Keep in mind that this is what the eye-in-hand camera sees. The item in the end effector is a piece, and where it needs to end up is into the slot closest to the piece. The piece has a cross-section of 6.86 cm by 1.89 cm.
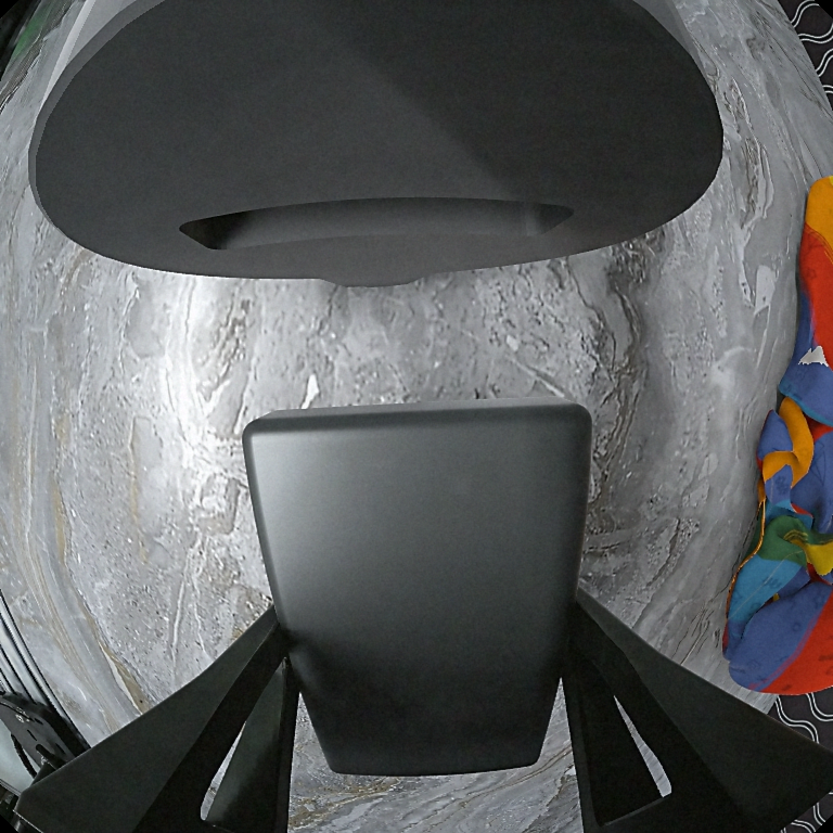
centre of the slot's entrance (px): (377, 218)
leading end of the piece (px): (415, 406)
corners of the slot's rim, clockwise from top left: (170, 225), (582, 208), (539, 237), (213, 252)
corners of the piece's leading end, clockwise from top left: (238, 422), (270, 408), (562, 394), (593, 404)
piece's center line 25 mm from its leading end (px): (421, 523)
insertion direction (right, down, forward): [-0.05, -0.99, -0.16]
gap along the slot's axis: 35 mm
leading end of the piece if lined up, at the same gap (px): (386, 413)
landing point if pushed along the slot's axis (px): (406, 230)
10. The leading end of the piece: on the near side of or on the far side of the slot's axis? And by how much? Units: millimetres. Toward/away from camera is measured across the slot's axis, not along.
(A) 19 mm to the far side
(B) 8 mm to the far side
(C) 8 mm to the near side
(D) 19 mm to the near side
B
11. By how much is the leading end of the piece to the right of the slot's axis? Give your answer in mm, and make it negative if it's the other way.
+5
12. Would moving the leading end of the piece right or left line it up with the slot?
left
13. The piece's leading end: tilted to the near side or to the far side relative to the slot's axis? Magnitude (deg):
1 deg to the near side
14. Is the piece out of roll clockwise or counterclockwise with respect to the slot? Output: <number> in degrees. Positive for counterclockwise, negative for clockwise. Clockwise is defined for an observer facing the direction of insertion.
+6
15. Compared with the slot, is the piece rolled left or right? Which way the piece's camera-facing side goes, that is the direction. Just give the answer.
left
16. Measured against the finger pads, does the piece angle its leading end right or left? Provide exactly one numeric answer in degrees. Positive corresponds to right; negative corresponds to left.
0
